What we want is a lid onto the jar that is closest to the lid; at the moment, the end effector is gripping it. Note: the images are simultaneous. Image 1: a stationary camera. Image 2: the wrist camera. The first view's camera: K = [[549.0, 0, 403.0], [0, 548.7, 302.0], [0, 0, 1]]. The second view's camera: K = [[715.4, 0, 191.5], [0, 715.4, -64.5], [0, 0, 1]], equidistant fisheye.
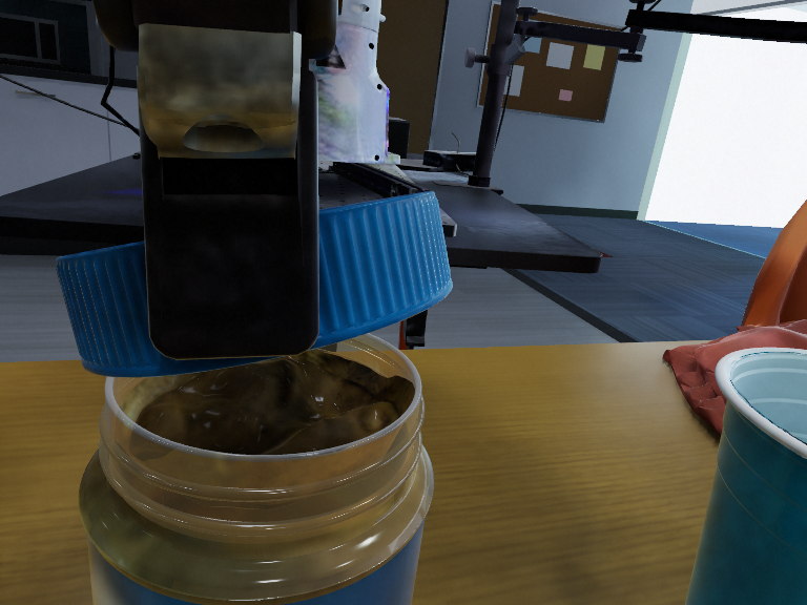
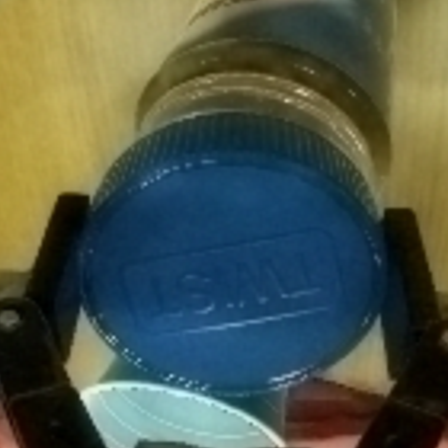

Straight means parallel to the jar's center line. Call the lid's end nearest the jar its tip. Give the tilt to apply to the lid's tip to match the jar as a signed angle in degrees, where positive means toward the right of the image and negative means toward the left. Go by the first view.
-14.5°

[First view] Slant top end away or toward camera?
toward
